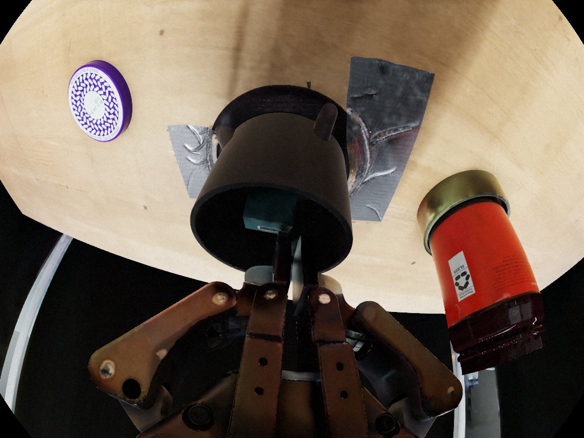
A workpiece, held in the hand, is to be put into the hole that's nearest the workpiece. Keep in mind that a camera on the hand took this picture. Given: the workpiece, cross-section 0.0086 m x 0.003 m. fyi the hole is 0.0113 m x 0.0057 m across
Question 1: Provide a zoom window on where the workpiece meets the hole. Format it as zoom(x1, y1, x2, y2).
zoom(230, 190, 360, 320)
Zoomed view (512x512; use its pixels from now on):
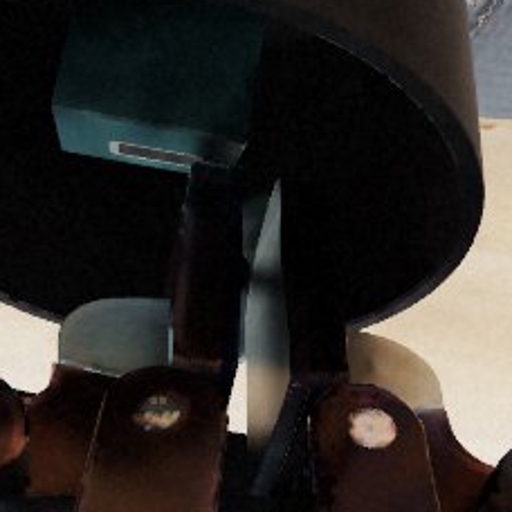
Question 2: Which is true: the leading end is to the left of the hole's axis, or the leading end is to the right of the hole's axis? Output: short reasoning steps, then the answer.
Leading end at [247, 180], hole at [156, 155]
Gap along the axis ≈ 1.4 mm
Pushed straight in, it lands at [249, 171]
Its miss has a component of 94.5 px to the right
Scale that way ≈ 6.76 px/mm
Offset = 94.5 / 6.76 = 14.0 mm
=> Right
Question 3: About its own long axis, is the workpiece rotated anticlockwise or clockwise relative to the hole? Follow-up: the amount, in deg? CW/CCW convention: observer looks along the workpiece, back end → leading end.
11° anticlockwise
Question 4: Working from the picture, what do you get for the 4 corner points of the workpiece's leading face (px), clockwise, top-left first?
[223, 175], [271, 180], [271, 186], [224, 180]
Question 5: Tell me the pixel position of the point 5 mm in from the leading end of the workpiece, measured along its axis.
[243, 213]
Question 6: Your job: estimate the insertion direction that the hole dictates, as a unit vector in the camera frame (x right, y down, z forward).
[0.14, -0.94, 0.31]
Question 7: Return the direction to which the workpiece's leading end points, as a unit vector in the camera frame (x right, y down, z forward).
[0.13, -0.94, 0.32]
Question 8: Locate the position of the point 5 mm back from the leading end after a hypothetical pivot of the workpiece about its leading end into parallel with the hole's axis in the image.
[242, 213]
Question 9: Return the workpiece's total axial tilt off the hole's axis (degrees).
1
